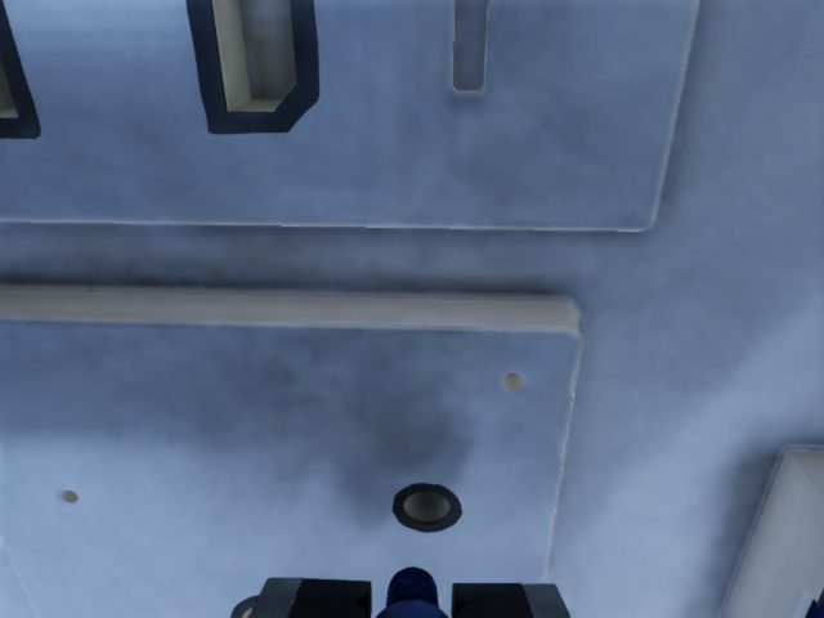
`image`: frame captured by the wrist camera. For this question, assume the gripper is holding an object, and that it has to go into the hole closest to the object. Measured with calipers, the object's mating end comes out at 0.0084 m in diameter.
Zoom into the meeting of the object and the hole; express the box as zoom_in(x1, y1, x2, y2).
zoom_in(300, 418, 500, 618)
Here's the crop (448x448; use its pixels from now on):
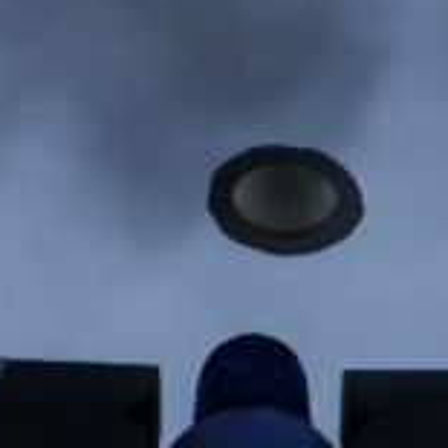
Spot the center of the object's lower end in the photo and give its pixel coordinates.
(252, 387)
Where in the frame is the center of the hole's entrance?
(284, 202)
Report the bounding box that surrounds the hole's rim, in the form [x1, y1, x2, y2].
[231, 163, 337, 240]
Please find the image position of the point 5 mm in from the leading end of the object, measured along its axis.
(250, 414)
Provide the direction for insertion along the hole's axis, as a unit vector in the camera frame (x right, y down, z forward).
[0.05, -0.46, 0.88]
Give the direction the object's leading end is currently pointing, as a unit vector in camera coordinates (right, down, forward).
[0.03, 0.09, 1.00]
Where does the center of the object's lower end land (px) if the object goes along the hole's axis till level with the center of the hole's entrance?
(260, 238)
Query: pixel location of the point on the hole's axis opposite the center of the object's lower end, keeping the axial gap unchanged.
(280, 349)
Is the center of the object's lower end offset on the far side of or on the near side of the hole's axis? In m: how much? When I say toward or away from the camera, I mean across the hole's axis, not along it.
0.0043 m to the far side
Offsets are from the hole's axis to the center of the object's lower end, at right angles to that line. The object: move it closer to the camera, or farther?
Closer
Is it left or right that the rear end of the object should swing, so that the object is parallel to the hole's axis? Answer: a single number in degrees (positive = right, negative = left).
0
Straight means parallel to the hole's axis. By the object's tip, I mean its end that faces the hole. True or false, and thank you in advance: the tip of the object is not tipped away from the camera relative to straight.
False
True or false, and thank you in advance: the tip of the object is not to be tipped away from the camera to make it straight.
True
